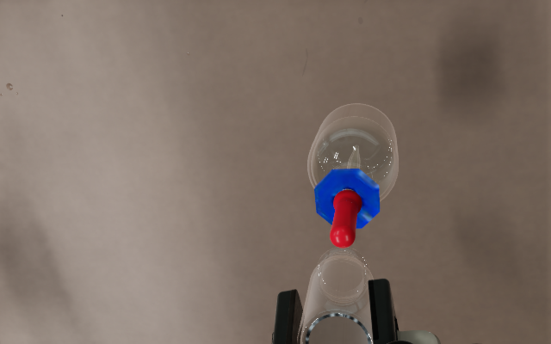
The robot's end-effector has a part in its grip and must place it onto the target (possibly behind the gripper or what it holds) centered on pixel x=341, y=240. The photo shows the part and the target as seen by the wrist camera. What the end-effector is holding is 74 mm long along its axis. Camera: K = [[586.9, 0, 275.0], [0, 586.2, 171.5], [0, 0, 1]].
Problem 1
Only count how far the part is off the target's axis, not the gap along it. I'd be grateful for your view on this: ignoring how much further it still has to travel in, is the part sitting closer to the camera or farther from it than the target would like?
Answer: closer
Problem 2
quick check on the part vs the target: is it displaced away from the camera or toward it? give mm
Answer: toward the camera, 2.2 mm
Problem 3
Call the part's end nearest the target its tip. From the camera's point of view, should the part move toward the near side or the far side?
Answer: Toward the far side.
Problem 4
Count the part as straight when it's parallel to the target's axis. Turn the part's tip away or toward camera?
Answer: toward
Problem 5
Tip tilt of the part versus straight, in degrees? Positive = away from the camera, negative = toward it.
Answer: +13.4°
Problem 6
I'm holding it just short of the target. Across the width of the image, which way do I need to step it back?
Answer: To the left.
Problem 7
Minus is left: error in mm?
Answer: 2.6 mm
